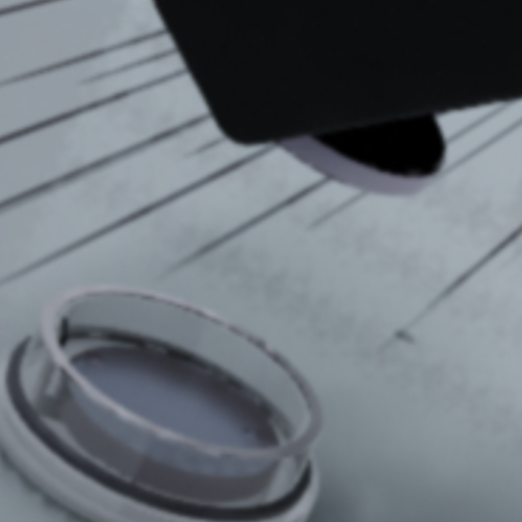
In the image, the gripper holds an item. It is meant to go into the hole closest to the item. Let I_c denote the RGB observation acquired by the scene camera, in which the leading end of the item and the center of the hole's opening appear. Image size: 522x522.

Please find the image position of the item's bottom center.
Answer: (319, 118)

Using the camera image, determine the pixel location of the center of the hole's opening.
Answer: (183, 367)

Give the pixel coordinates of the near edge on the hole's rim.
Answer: (157, 424)

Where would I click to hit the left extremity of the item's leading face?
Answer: (212, 49)

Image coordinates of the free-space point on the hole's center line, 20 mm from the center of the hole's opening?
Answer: (274, 161)

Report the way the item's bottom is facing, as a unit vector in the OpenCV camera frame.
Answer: [-0.50, 0.70, 0.51]

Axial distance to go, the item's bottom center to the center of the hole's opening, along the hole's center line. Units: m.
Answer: 0.0249 m

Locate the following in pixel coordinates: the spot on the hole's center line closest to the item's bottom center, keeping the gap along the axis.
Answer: (298, 106)

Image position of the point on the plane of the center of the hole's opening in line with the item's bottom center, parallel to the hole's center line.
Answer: (203, 378)

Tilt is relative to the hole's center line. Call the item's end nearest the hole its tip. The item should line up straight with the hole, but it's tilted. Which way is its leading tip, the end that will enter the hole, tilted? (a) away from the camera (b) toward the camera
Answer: a

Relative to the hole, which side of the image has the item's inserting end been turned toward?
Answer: Left

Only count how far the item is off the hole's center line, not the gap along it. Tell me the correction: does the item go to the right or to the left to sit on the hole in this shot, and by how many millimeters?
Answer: To the left, 1.9 millimeters

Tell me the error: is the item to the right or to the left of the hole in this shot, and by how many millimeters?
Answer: To the right, 1.9 millimeters
